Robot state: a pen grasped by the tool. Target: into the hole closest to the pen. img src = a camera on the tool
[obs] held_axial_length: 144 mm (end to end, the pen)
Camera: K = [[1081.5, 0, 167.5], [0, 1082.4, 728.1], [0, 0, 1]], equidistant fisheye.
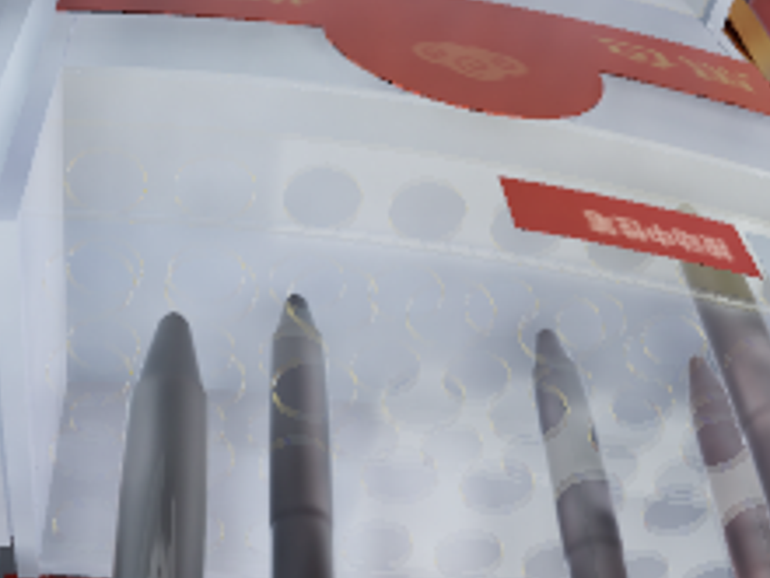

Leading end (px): [174, 317]
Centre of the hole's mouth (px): [211, 292]
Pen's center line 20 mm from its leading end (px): [166, 444]
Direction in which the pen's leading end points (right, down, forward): [0.05, -0.96, 0.29]
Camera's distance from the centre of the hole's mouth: 15.5 cm
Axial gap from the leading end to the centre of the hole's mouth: 10.4 mm
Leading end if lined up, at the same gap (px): [209, 337]
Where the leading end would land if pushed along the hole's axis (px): [177, 273]

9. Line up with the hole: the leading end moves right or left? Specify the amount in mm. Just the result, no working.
4.9 mm right

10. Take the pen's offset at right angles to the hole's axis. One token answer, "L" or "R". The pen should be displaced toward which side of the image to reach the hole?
R

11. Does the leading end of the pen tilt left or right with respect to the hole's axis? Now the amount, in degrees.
0.2 degrees right

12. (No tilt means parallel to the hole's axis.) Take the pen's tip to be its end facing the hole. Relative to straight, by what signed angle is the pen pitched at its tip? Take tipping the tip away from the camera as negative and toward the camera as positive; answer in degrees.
+13.9°

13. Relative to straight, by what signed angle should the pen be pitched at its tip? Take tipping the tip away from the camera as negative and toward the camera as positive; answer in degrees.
-13.9°

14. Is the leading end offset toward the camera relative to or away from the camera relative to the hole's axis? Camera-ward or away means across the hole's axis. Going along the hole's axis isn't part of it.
Toward

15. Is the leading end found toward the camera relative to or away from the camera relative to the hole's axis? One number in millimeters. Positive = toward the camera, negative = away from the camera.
+3.1
